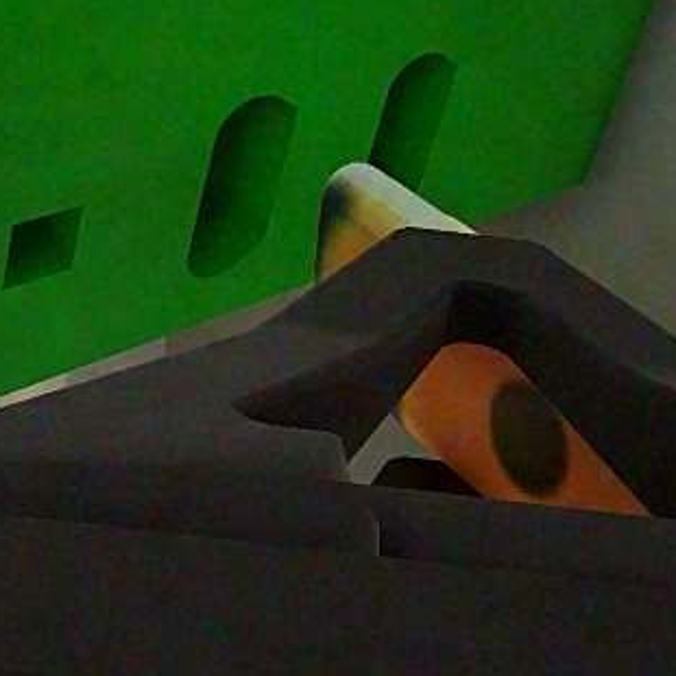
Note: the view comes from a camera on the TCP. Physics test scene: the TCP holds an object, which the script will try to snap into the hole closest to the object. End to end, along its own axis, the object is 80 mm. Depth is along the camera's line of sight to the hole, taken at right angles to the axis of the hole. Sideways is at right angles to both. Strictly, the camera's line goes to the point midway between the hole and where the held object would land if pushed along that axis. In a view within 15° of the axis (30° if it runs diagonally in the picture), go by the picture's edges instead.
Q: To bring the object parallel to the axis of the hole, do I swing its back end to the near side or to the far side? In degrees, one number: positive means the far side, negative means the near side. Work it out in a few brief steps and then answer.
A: If it were straight, the object would be seen about 60° from end-on
It's seen about 44° from end-on
Its back end leans 60 - 44 = 16° to the near side, so its leading end points to the far side
So: 16
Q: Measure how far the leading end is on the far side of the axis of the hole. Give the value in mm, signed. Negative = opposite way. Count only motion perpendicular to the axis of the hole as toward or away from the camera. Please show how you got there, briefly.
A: Leading end at (346, 253), hole at (242, 187)
Gap along the axis ≈ 15.2 mm
Pushed straight in, it lands at (258, 176)
Its miss has a component of 4.8 px to the far side
Scale that way ≈ 5.07 px/mm
Offset = 4.8 / 5.07 = 0.9 mm
So: 0.9
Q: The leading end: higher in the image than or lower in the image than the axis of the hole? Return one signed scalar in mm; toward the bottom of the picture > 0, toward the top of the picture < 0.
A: -2.2
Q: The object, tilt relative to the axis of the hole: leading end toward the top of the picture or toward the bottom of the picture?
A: Down
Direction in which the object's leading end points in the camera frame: [-0.56, -0.36, 0.75]
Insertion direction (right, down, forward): [-0.66, -0.53, 0.54]
